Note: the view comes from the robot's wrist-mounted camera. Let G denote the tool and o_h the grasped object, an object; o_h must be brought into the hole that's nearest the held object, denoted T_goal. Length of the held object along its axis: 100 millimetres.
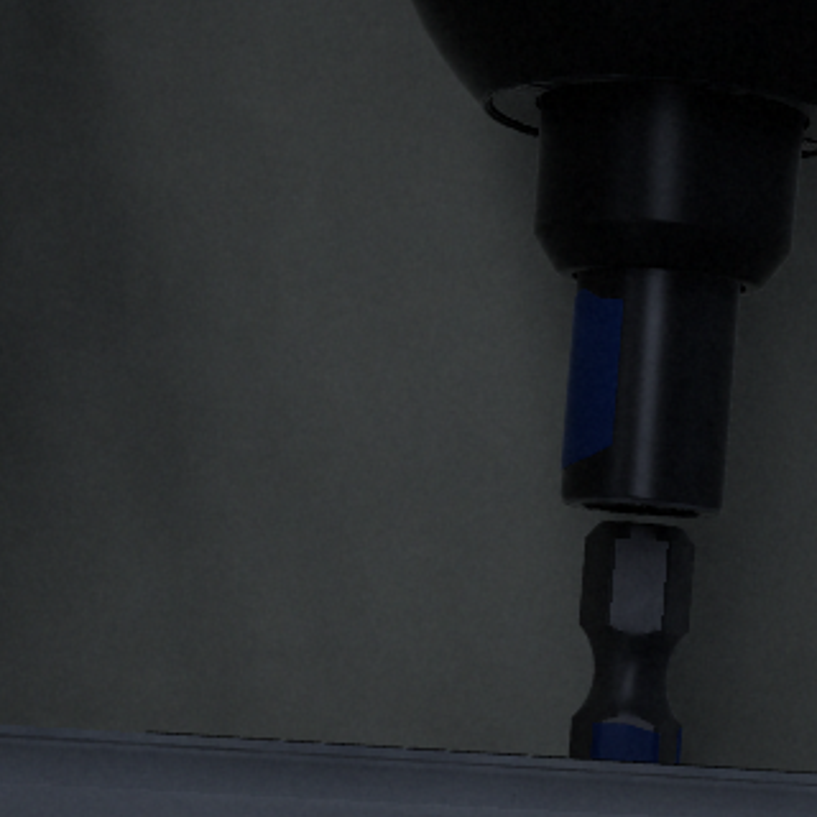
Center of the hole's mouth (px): (641, 509)
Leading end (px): (641, 524)
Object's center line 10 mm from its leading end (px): (629, 679)
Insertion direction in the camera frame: [0.08, -1.00, 0.05]
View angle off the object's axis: 88°
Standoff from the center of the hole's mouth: 0.7 mm
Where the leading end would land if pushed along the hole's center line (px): (642, 514)
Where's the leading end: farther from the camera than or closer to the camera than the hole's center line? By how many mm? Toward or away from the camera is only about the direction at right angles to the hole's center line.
Hard to tell from this view: somewhere between 1.0 mm closer and 10.0 mm farther. A closer look or another angle would help.
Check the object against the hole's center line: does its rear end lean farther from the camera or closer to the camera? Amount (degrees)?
Farther, 1°
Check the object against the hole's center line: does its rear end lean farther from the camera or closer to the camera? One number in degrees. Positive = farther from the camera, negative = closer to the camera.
+1
